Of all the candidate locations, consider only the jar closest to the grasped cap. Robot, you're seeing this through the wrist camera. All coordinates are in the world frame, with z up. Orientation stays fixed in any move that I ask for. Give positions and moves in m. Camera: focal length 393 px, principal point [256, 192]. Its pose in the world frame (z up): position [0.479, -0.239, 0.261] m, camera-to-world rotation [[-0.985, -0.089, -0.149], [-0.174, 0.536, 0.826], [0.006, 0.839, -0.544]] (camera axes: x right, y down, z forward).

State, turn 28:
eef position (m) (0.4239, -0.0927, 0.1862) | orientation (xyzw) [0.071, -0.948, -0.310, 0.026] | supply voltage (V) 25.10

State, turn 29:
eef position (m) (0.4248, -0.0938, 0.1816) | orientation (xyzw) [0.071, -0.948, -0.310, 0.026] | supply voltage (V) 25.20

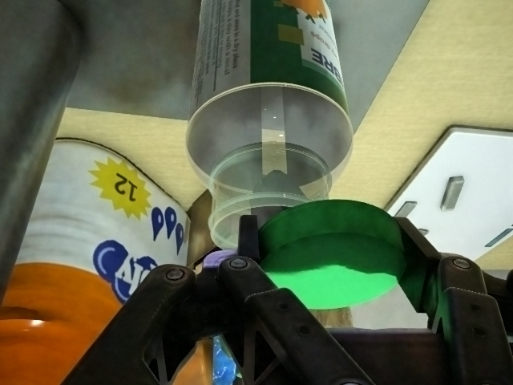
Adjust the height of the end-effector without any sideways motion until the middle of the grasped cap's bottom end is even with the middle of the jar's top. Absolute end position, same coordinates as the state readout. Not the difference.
(0.4248, -0.0938, 0.1749)
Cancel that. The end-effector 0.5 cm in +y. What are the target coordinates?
(0.4248, -0.0888, 0.1816)
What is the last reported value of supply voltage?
25.20 V
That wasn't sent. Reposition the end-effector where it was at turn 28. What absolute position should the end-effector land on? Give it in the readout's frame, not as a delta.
(0.4239, -0.0927, 0.1862)
